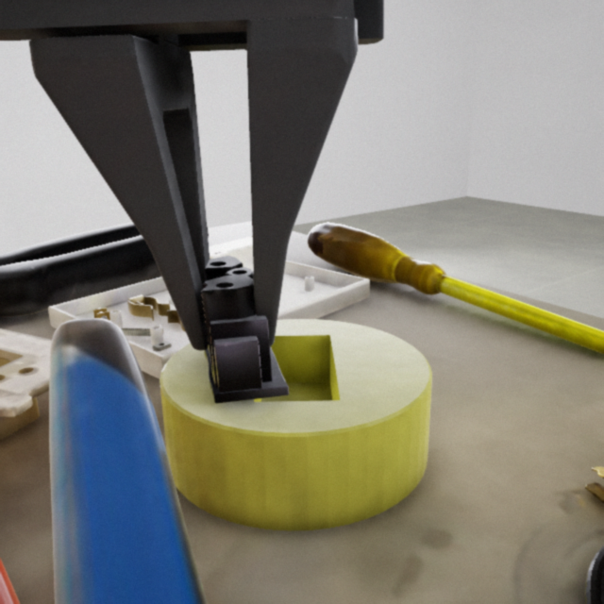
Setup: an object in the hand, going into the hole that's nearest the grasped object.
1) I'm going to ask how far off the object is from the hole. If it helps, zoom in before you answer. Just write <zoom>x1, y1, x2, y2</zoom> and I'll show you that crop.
<zoom>100, 180, 450, 530</zoom>
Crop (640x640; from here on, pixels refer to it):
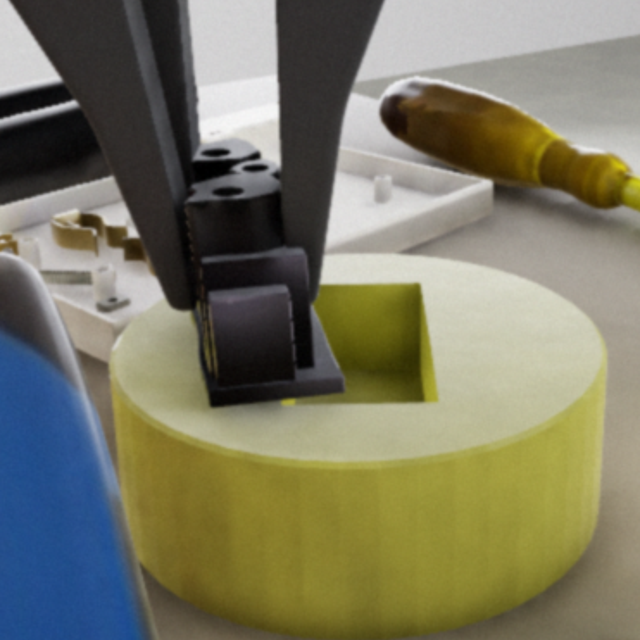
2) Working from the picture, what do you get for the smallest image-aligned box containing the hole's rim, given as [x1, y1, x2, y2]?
[277, 282, 438, 405]
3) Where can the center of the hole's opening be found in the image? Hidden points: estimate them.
[358, 336]
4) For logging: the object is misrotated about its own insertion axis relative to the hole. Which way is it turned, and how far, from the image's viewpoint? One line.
counterclockwise 12 degrees
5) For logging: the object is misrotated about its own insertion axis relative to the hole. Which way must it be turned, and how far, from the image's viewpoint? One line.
clockwise 12 degrees
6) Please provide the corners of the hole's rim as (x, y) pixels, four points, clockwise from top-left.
[294, 285], [421, 282], [438, 402], [277, 405]
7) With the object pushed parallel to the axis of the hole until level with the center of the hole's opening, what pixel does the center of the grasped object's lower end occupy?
[258, 345]
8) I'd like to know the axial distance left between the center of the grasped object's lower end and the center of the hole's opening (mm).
1.1
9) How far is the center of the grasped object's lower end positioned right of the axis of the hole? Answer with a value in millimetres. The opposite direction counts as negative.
-15.1
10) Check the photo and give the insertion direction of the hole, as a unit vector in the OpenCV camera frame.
[0.02, 0.95, 0.32]
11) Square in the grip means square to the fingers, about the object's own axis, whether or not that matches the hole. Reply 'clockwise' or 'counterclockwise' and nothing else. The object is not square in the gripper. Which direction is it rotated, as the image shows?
counterclockwise
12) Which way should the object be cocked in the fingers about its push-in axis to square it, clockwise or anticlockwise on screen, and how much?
clockwise, 12°
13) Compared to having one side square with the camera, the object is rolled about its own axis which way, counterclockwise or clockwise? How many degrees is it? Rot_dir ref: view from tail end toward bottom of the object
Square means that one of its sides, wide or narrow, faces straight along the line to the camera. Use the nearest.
6° counterclockwise
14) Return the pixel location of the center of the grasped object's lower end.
[258, 338]
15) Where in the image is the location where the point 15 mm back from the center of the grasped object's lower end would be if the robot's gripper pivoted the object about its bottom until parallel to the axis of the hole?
[253, 244]
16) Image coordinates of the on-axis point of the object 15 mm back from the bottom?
[253, 244]
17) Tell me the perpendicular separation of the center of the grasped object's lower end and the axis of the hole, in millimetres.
15.2
